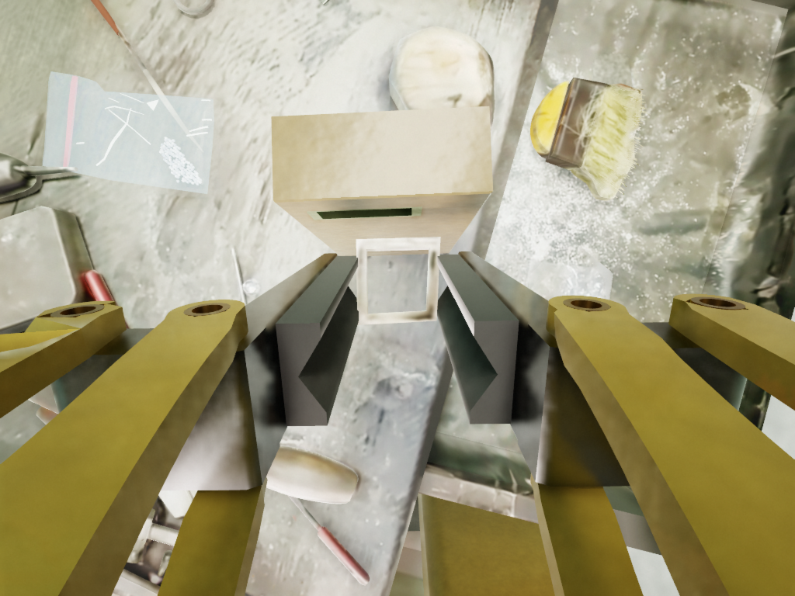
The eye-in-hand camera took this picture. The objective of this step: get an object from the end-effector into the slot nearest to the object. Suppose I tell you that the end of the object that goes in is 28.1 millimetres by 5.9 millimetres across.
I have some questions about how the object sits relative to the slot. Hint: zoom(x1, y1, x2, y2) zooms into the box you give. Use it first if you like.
zoom(240, 110, 560, 430)
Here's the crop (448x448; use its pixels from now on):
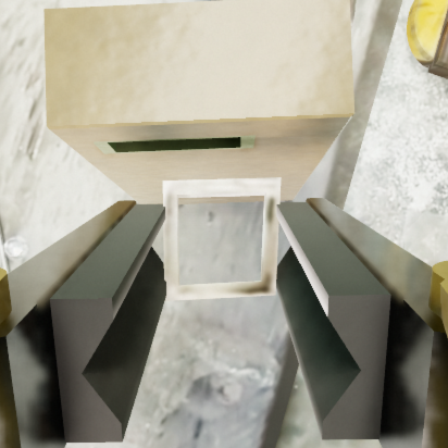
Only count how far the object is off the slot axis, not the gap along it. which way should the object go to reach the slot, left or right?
left
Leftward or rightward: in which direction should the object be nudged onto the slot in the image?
Leftward
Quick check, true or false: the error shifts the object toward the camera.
True
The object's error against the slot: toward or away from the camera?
Toward
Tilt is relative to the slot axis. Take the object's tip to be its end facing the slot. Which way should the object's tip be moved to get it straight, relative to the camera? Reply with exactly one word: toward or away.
away
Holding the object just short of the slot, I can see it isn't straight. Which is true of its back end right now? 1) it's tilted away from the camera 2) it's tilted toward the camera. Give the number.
1
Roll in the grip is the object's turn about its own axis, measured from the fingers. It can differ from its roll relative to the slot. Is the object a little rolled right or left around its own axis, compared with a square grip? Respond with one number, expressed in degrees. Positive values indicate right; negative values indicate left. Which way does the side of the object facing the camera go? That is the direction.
1
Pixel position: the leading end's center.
(221,181)
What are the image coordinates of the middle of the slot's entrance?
(176,145)
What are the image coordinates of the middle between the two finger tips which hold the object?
(221,244)
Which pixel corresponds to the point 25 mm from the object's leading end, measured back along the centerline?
(224,284)
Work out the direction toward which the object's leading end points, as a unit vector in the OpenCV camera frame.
[-0.03, -1.00, 0.00]
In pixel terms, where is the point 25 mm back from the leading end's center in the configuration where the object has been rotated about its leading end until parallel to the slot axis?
(225,284)
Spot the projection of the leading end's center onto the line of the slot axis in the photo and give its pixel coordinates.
(177,185)
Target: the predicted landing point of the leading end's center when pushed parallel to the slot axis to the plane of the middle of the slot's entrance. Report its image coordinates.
(220,140)
